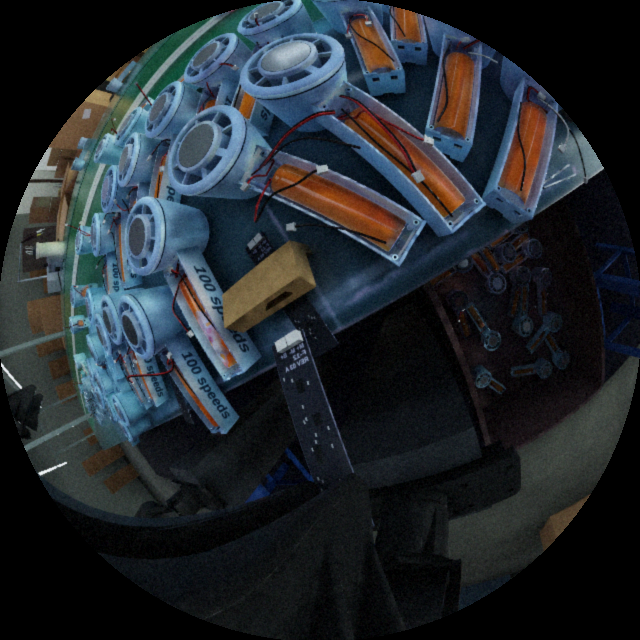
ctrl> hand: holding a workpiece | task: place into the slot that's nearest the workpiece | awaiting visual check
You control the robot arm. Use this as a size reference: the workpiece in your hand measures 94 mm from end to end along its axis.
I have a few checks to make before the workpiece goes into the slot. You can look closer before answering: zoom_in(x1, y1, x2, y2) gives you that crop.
zoom_in(200, 260, 490, 550)
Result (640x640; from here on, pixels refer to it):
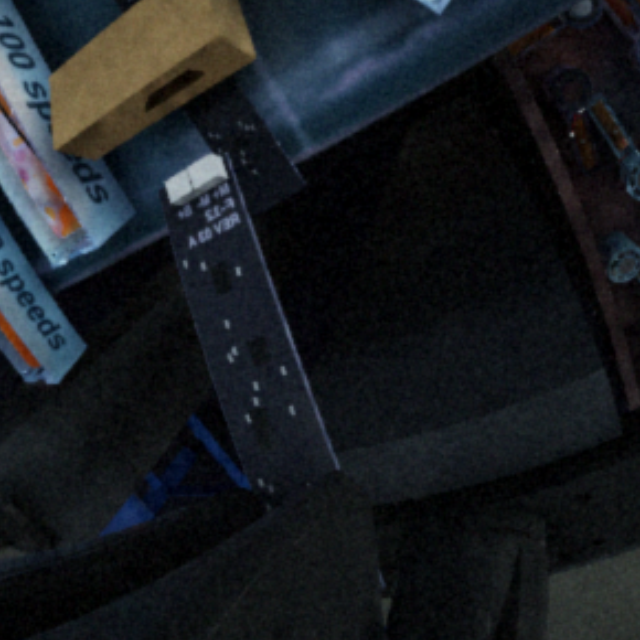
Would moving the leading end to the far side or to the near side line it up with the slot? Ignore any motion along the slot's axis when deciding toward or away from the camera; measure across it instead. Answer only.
far side
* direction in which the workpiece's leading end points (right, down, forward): [-0.32, -0.84, 0.43]
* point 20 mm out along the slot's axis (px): [184, 164]
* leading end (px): [185, 170]
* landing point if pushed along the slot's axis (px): [165, 77]
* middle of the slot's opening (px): [168, 90]
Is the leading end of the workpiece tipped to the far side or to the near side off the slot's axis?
far side
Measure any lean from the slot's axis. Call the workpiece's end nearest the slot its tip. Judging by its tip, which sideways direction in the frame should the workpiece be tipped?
Right
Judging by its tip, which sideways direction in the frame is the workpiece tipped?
Left
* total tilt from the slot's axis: 4°
